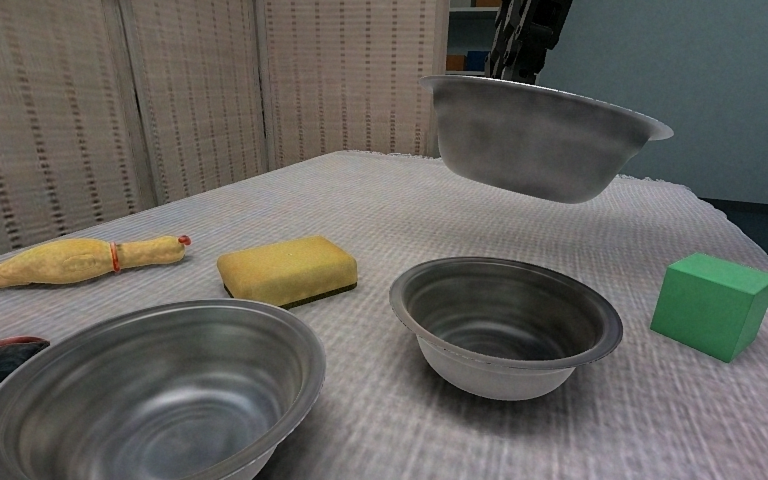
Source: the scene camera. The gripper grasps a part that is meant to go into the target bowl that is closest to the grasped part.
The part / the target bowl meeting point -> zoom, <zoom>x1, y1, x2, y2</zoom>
<zoom>310, 80, 680, 450</zoom>
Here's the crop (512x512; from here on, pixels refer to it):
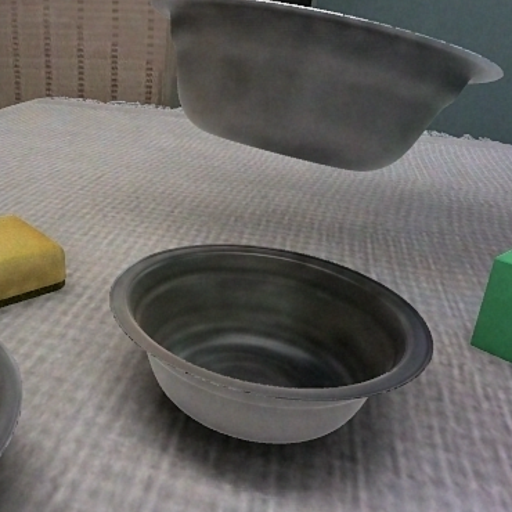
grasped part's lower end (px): [279, 151]
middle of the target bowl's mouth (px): [262, 304]
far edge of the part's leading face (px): [277, 147]
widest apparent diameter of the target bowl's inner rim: 289 px
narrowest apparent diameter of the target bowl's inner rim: 129 px
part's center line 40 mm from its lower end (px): [309, 54]
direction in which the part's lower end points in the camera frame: [-0.23, 0.95, 0.22]
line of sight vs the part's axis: 88°
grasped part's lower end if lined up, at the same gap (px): [282, 158]
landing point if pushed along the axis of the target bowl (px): [259, 291]

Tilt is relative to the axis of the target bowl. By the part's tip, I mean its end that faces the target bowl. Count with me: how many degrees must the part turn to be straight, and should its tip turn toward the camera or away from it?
10 degrees, away from the camera.

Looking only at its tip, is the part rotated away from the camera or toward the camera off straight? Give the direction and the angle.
Toward the camera, 10°

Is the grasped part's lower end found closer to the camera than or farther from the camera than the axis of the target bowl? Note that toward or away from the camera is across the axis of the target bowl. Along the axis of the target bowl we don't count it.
farther

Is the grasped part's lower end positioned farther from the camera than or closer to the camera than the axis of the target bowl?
farther
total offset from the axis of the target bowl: 12 mm
